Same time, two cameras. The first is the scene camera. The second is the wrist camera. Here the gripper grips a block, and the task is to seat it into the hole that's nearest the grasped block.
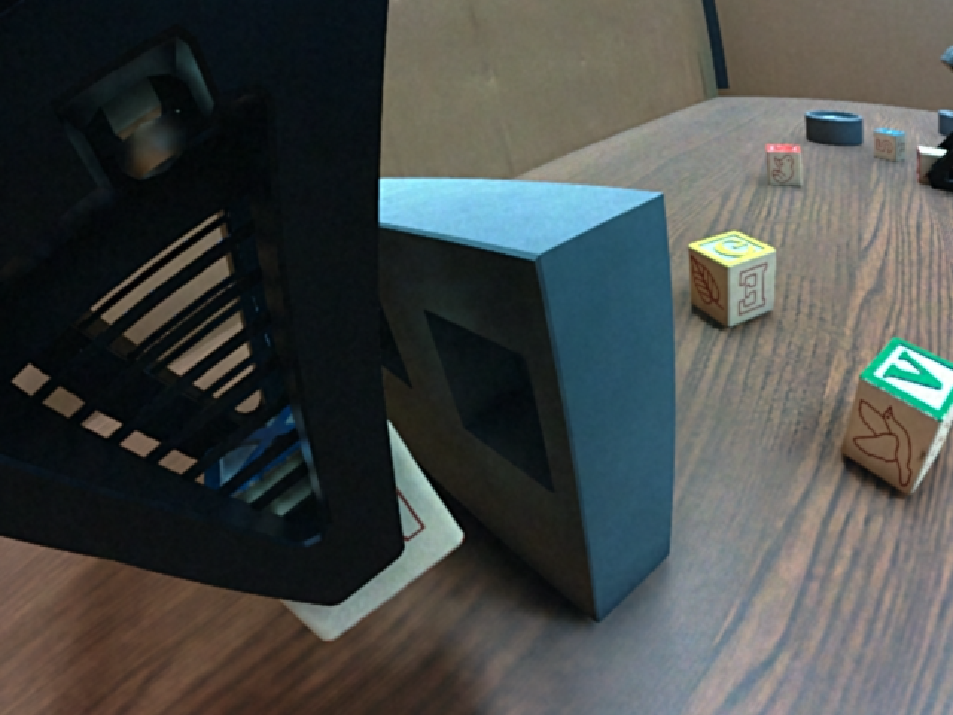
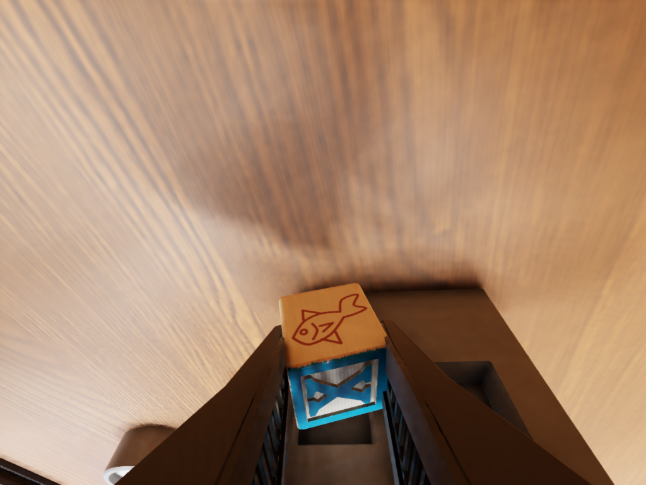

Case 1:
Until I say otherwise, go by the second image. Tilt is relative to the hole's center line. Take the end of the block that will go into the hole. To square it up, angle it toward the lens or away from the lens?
Away from the lens

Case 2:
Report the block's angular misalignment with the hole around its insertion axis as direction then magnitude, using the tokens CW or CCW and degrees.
CCW 13

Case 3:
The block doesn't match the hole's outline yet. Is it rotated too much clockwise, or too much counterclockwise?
It's rotated too much counterclockwise.

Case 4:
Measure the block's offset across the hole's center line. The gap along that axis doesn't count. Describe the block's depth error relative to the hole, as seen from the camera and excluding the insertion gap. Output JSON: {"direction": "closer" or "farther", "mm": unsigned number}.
{"direction": "closer", "mm": 2.3}

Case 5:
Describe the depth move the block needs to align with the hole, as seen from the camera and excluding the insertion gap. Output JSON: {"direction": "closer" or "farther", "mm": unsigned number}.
{"direction": "farther", "mm": 2.3}

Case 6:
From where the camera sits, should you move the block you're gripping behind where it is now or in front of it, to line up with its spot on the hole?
Behind
